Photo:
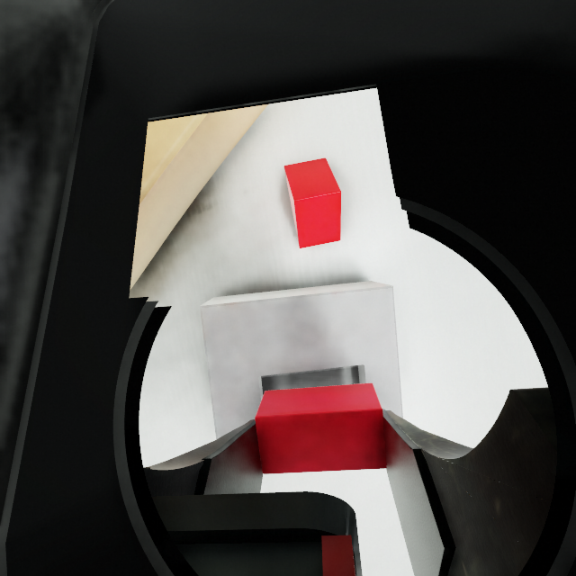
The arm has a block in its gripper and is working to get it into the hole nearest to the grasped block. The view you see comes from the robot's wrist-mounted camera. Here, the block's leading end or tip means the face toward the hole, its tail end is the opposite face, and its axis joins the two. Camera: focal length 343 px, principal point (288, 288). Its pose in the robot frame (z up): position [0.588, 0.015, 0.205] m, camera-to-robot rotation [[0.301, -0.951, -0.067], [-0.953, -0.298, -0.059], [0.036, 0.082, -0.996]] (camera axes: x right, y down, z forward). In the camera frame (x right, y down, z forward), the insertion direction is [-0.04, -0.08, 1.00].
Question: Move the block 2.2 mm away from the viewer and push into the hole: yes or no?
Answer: No. That move goes the wrong way. Swing the block's tail end 7.8° to the right, pivoting on its leading end. Shift the block 2.2 mm toward the viewer. Then push it straight in.
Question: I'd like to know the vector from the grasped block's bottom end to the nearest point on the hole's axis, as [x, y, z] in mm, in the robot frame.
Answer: [1.3, 2.0, 0.0]
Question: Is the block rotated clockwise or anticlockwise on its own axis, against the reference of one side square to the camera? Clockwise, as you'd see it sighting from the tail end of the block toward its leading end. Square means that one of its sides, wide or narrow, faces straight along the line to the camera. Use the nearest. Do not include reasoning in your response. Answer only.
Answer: Anticlockwise
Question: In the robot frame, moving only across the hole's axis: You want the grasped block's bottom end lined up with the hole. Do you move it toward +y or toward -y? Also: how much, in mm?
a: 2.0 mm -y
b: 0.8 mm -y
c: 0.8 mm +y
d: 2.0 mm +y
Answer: d
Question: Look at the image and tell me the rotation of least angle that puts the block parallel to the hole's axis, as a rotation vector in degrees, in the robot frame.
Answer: [6, 5, 0]
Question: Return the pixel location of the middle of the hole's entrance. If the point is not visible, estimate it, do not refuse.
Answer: (314, 397)
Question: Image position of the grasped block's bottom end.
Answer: (320, 411)
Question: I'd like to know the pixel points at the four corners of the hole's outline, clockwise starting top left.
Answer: (258, 376), (364, 364), (369, 418), (264, 430)
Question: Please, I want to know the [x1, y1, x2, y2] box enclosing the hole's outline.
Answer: [258, 364, 369, 430]
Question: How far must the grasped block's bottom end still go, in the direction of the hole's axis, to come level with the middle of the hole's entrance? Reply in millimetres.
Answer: 12.1 mm
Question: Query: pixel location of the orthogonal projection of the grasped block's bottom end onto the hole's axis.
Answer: (317, 407)
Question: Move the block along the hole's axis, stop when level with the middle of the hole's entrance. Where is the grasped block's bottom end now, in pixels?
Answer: (317, 400)
